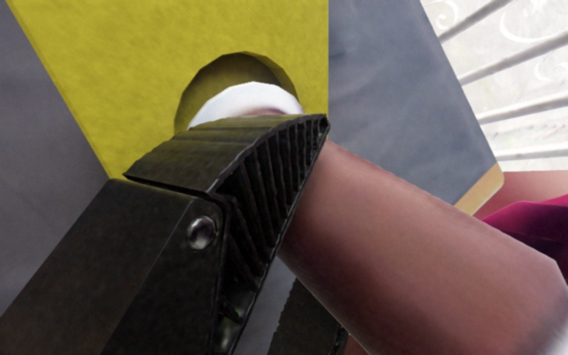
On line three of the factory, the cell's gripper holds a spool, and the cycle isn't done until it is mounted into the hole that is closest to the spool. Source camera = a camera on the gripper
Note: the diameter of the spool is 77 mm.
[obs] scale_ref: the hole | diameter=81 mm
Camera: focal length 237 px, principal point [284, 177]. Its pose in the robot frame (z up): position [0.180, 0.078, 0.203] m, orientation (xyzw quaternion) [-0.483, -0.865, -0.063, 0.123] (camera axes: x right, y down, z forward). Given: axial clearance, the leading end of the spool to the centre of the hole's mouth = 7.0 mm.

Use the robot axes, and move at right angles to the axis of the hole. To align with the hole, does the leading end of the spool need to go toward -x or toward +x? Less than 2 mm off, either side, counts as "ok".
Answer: -x

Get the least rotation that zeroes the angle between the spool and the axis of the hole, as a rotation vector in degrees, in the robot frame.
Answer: [0, -5, 4]

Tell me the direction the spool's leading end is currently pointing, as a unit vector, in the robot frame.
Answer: [-0.18, -0.57, -0.80]

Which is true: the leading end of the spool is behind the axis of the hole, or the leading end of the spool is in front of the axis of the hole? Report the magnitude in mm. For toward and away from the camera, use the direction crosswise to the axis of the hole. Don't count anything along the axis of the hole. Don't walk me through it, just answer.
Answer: 3 mm behind

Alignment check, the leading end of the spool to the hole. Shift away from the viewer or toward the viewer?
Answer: Toward

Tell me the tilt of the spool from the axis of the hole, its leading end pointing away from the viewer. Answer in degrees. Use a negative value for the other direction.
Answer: +1

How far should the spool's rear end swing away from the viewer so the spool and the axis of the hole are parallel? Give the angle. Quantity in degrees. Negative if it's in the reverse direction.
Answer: +1
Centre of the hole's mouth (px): [249, 133]
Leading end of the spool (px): [252, 156]
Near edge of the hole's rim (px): [179, 98]
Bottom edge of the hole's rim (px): [220, 199]
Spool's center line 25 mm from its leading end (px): [278, 176]
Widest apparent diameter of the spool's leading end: 142 px
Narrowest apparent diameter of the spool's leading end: 115 px
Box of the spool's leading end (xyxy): [179, 81, 305, 214]
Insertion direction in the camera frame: [-0.66, -0.35, 0.67]
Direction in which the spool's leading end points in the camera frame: [-0.59, -0.45, 0.67]
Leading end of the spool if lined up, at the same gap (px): [256, 136]
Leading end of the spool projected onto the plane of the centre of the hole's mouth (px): [245, 152]
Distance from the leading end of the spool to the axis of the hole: 11 mm
